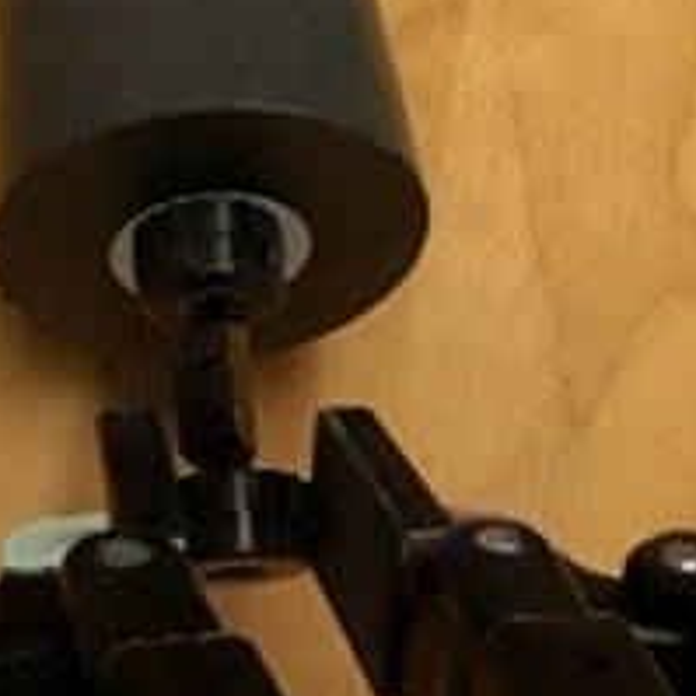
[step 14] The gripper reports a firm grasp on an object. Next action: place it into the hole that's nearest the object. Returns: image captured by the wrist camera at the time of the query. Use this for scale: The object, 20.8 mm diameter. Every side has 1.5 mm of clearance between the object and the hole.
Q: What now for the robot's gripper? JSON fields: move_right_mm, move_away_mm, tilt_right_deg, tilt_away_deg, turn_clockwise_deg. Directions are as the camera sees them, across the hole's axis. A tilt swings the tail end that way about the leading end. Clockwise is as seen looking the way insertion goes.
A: {"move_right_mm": 0.3, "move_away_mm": 8.9, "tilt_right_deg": 1, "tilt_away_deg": -9, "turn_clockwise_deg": 0}
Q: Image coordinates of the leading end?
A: [205, 229]
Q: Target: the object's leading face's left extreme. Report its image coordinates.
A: [131, 236]
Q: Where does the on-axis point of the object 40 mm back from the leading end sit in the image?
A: [229, 508]
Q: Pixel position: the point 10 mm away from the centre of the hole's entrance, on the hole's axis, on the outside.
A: [216, 311]
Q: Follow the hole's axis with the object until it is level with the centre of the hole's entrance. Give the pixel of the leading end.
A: [204, 218]
